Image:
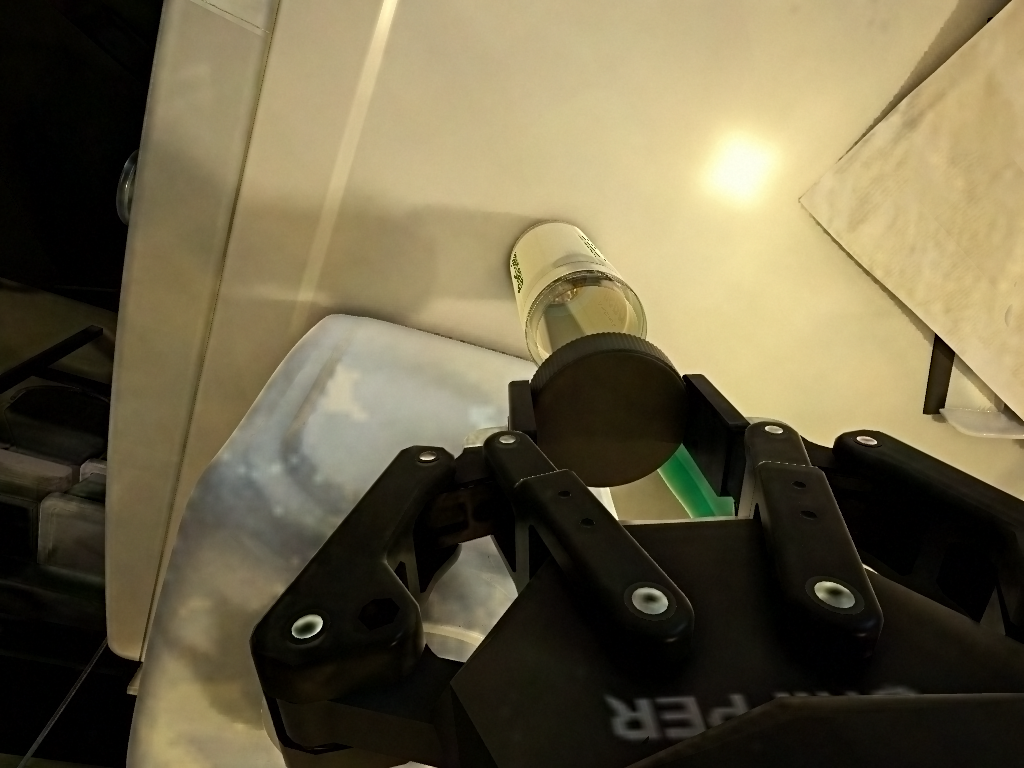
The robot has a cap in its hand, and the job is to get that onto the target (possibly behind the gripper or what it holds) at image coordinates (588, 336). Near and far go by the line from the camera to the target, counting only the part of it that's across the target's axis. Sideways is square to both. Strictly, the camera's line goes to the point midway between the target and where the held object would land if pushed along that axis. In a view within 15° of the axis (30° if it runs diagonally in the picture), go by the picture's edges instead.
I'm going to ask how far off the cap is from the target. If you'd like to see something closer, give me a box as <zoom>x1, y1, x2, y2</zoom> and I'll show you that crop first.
<zoom>420, 180, 760, 520</zoom>
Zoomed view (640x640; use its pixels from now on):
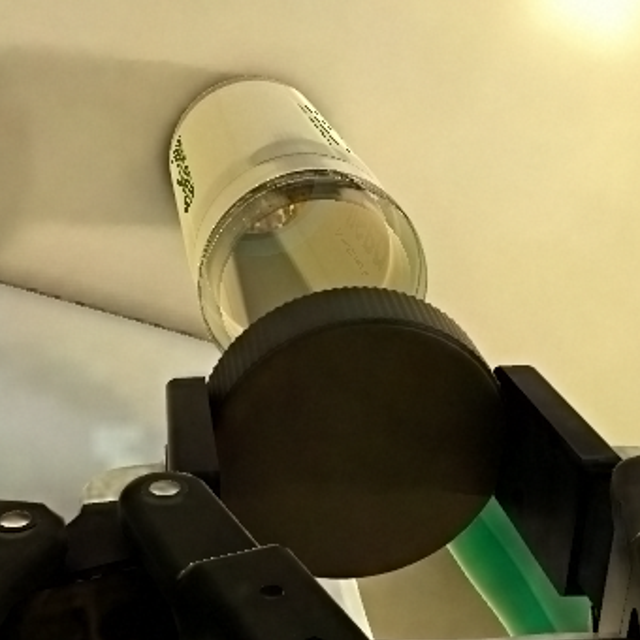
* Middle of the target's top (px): [316, 294]
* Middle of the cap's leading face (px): [342, 420]
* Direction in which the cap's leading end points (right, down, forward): [-0.05, -0.47, 0.88]
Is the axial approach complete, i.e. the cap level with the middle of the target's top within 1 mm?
No
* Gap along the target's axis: 30.9 mm
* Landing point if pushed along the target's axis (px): [310, 344]
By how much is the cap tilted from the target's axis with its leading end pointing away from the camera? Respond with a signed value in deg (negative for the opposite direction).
0.0
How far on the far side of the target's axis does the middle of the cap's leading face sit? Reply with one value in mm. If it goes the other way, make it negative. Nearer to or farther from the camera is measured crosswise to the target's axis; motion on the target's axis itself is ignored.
9.7
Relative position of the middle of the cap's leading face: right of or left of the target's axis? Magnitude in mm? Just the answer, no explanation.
Left, 5.3 mm
